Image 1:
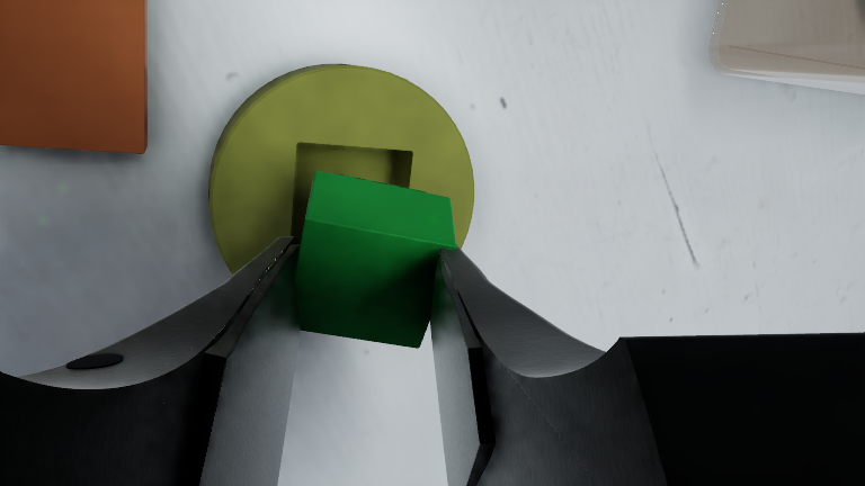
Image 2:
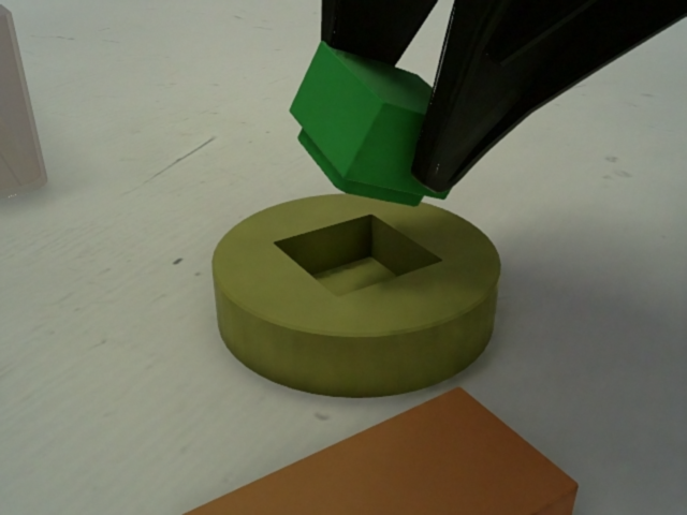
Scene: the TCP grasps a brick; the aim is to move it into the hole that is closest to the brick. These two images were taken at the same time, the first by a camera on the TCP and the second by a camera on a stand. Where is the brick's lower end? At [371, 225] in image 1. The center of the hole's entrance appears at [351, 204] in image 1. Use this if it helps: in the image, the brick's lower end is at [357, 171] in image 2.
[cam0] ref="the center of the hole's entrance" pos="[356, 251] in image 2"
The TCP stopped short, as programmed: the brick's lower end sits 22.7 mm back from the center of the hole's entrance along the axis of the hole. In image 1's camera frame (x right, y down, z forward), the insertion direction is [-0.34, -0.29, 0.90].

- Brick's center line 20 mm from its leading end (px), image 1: [368, 278]
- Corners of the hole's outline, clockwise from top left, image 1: [296, 141], [413, 151], [400, 260], [289, 259]
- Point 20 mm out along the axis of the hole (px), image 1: [369, 222]
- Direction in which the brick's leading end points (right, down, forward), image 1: [-0.04, -0.61, 0.79]
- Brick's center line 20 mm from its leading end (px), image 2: [395, 101]
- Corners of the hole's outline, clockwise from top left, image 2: [272, 242], [371, 213], [443, 260], [336, 297]
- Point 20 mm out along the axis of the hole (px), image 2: [356, 181]
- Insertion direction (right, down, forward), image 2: [0.00, 0.87, 0.49]
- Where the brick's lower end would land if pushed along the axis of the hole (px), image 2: [356, 251]
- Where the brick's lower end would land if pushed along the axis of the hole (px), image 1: [351, 204]
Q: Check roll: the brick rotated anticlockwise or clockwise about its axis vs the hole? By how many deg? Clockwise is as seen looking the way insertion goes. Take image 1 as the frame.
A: Clockwise, 4°
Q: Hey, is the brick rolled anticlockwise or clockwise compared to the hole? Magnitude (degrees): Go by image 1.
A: Clockwise, 4°
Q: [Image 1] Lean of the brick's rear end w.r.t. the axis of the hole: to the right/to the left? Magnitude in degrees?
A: Left, 16°
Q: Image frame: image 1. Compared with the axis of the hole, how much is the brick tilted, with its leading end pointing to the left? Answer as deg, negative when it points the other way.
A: -16
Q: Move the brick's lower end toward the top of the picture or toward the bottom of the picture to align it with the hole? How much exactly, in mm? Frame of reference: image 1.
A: 0 mm
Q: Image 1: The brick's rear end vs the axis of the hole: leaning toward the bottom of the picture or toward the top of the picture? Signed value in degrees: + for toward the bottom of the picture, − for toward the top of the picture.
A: 20
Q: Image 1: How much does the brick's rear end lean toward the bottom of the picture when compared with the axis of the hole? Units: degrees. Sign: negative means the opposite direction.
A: 20
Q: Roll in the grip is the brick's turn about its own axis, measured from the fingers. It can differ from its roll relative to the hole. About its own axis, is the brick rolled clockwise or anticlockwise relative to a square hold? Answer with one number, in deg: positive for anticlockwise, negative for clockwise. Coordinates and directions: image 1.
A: -13
